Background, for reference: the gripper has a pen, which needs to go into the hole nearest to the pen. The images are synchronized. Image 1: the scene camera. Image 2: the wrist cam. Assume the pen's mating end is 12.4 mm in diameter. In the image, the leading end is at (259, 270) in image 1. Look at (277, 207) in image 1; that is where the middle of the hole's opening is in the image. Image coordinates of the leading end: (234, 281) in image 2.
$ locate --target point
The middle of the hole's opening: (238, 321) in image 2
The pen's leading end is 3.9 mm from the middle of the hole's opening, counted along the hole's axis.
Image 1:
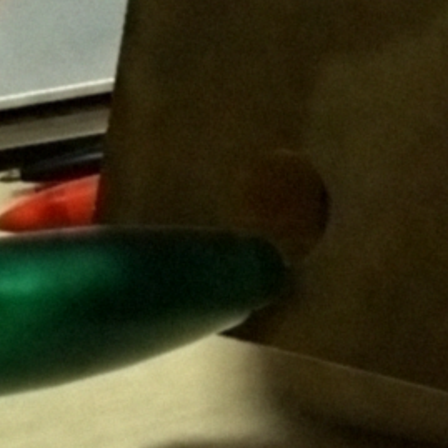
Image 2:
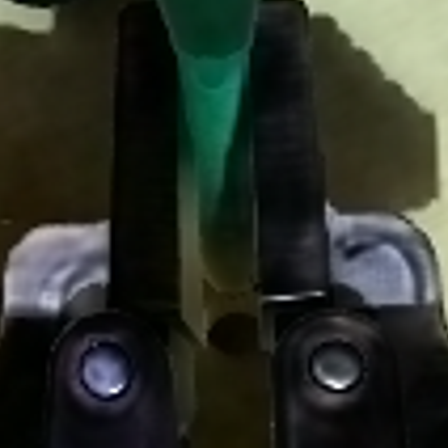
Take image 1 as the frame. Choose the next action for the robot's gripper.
Swing the pen's back end 4.5° toward the top of the picture, pivoting on its leading end. Move the pen 0.70 cm toward the top of the picture. Then slide it straight in.
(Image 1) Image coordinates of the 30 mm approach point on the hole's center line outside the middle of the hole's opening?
(113, 197)
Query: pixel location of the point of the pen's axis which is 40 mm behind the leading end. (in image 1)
(15, 313)
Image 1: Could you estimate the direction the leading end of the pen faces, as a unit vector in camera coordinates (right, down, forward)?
[0.50, 0.07, 0.86]
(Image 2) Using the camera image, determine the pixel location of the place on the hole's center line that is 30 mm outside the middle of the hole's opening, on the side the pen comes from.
(238, 282)
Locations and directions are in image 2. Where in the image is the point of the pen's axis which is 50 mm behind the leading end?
(224, 167)
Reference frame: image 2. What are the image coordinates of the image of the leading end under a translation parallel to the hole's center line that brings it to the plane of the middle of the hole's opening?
(234, 286)
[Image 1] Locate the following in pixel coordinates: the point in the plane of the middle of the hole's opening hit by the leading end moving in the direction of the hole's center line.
(277, 270)
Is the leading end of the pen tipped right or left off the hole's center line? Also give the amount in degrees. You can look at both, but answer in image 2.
Right, 1.6°
